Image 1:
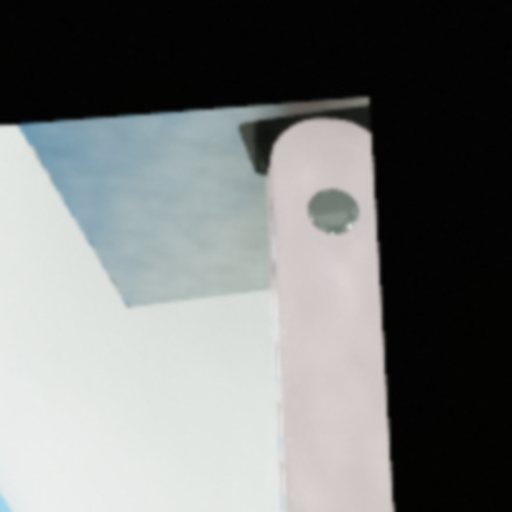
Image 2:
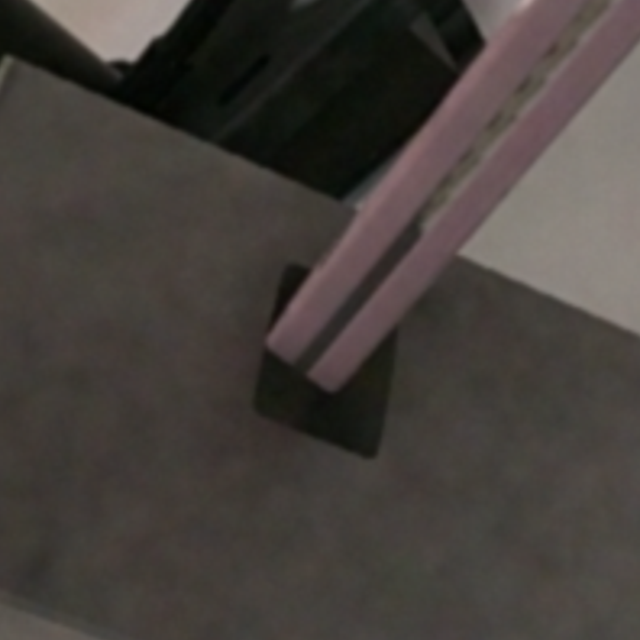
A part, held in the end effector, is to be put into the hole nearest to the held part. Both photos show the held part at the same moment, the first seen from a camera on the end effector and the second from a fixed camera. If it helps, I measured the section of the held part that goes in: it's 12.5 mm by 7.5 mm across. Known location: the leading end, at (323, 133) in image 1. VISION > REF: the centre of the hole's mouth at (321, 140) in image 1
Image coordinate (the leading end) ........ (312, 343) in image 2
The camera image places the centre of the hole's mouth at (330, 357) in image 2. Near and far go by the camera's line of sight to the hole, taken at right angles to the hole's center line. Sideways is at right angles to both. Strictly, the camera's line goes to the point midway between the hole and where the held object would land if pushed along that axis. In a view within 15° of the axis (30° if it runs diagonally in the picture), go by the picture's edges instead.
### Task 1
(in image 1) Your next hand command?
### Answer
Roll the part 16.4° counterclockwise, as seen from its tail end. Move the part 2.0 mm farther from the camera. Then push it straight in.
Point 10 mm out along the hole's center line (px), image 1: (327, 218)
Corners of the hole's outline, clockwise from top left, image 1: (235, 123), (390, 101), (404, 157), (257, 177)
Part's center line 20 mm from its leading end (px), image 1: (333, 295)
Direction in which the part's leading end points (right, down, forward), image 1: [-0.06, -0.86, 0.51]
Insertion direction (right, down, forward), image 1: [-0.07, -0.86, 0.51]
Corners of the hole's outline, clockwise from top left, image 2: (284, 258), (403, 309), (378, 463), (249, 411)
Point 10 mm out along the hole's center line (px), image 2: (381, 297)
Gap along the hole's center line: 0.3 mm
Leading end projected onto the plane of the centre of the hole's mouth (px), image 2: (311, 345)
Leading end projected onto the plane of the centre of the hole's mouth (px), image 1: (323, 131)
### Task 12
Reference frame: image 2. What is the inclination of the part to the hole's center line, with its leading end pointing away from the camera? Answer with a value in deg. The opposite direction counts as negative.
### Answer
0.7
